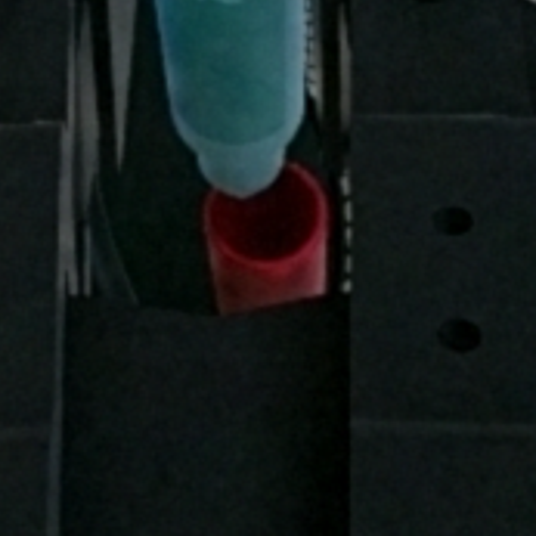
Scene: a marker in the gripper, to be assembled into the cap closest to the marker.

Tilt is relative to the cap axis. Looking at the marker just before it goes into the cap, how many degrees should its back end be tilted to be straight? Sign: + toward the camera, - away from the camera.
-13°
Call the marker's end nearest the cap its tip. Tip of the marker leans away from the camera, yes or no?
Yes
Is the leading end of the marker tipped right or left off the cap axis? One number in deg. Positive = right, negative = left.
0
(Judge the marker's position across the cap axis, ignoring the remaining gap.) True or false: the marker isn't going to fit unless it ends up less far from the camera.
True
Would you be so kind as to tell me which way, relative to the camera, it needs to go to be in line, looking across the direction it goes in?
Toward the camera
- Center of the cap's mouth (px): (265, 211)
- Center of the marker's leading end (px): (242, 185)
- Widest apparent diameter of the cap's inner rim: 103 px
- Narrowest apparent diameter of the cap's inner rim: 94 px
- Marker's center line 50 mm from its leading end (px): (234, 59)
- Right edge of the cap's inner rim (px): (317, 208)
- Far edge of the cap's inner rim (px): (262, 164)
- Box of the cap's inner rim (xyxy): [214, 164, 316, 259]
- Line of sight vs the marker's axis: 16 deg
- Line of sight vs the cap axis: 28 deg
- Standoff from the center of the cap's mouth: 3.5 mm
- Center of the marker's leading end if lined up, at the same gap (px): (264, 198)
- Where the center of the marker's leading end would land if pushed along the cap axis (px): (243, 198)
